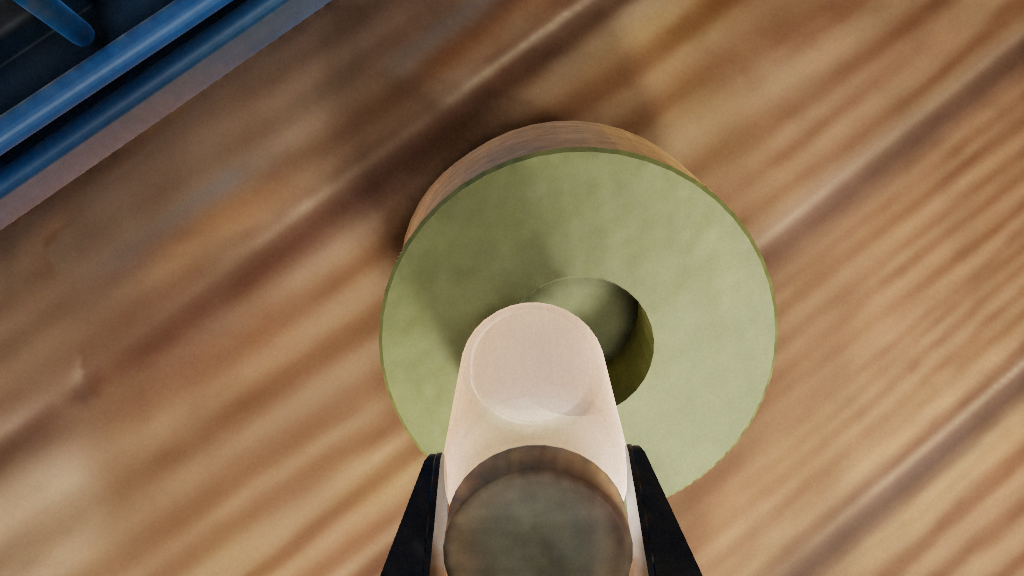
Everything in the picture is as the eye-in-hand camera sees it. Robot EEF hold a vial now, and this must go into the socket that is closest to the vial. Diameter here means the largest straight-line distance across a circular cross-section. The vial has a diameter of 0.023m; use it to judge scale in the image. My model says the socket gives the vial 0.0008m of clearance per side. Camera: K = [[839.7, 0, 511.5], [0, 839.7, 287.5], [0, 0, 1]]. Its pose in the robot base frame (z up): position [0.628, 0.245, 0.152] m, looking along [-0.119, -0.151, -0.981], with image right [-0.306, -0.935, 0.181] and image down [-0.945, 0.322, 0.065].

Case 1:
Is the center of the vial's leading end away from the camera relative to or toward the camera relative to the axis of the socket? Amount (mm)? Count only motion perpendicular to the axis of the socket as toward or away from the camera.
1 mm away

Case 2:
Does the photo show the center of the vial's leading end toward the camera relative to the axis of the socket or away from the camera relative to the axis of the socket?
away

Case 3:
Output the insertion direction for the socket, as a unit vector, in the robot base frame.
[0.18, -0.24, -0.95]

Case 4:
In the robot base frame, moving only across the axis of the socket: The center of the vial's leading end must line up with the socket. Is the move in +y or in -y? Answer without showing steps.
-y

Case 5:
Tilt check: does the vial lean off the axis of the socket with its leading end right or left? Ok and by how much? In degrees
1 degree right

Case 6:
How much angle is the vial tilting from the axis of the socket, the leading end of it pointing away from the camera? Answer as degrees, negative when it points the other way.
1

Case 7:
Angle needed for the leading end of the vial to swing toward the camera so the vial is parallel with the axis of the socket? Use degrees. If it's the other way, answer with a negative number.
1

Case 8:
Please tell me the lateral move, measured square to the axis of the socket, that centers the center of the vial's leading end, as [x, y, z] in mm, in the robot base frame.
[-0.3, -7.6, 1.9]

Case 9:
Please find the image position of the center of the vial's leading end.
(532, 366)

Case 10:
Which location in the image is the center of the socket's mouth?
(578, 347)

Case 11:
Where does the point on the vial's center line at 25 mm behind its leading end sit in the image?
(534, 438)

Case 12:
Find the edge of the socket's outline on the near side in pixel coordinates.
(569, 276)

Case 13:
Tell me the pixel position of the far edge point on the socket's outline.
(586, 415)

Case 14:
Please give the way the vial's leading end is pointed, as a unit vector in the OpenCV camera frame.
[0.01, -0.29, 0.96]

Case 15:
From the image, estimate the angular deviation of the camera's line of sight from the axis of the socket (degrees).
22

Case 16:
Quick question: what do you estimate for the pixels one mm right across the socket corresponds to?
6.1

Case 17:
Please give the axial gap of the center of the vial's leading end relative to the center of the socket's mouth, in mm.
3

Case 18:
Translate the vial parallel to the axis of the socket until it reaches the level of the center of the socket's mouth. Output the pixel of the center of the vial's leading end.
(532, 360)

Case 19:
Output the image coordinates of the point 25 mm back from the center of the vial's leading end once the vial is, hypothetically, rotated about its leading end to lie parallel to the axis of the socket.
(536, 441)

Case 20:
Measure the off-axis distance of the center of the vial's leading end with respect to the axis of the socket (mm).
8
